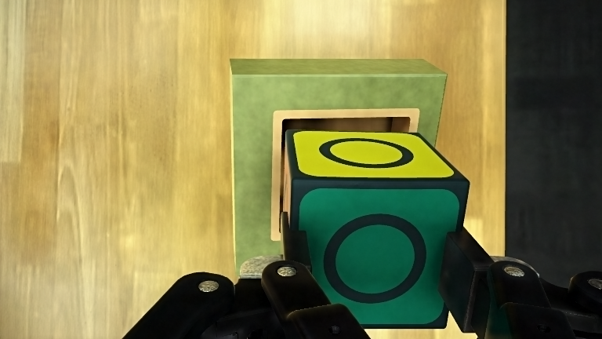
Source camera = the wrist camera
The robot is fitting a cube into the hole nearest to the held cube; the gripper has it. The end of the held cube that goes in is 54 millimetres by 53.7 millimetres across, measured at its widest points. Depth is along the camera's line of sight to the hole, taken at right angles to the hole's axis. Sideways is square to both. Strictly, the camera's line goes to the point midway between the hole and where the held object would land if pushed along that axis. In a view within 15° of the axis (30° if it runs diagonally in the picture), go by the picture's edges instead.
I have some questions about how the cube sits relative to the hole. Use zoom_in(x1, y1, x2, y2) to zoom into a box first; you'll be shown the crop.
zoom_in(220, 60, 480, 320)
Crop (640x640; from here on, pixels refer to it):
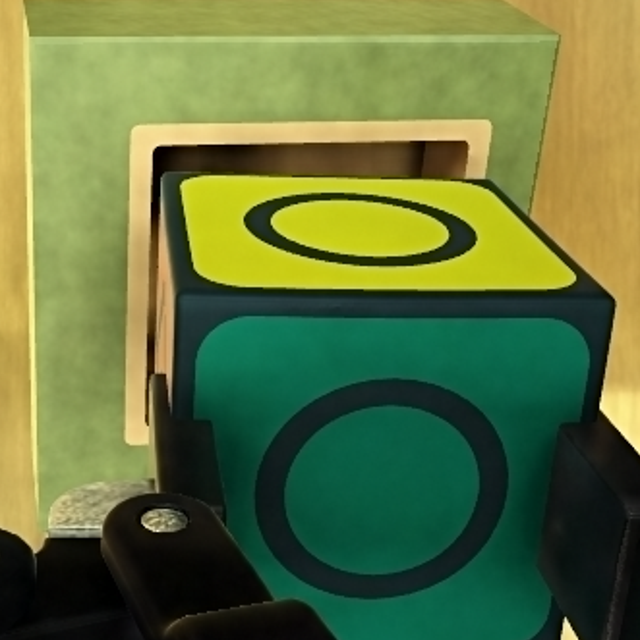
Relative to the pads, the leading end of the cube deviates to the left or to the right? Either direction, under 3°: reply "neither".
neither
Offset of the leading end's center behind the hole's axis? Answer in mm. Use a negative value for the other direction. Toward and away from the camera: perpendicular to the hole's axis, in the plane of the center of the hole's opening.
-3.4
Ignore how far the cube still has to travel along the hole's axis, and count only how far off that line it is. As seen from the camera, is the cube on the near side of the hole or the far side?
near
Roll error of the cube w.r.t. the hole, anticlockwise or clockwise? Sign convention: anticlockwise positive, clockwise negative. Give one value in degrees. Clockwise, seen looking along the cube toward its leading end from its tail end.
-1
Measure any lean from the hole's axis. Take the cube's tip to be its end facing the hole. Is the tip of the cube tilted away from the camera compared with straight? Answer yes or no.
yes
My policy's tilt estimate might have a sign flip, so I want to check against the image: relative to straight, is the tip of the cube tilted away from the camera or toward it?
The tip is tilted away from the camera.
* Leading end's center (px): (317, 327)
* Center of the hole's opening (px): (302, 288)
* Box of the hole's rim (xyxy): [144, 139, 471, 428]
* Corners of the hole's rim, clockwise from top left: (152, 145), (471, 139), (432, 411), (144, 428)
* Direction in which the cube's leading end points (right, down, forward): [-0.06, -0.34, 0.94]
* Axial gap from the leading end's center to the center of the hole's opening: 19.2 mm
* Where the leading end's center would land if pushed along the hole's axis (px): (290, 277)
